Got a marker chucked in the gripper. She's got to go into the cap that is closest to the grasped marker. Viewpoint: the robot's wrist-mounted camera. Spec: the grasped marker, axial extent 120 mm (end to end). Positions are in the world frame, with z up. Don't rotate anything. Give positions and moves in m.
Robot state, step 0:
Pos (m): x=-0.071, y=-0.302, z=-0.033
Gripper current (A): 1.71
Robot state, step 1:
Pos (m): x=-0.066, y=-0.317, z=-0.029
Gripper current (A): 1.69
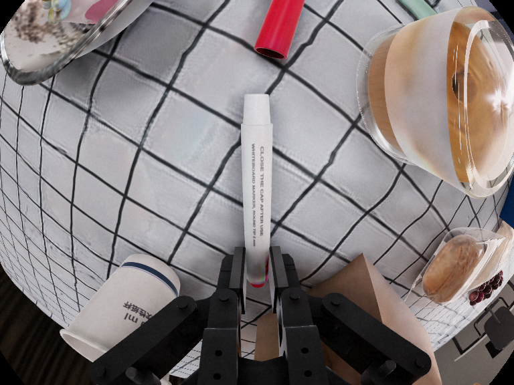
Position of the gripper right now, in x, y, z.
x=-0.066, y=-0.317, z=-0.029
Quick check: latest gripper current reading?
1.69 A
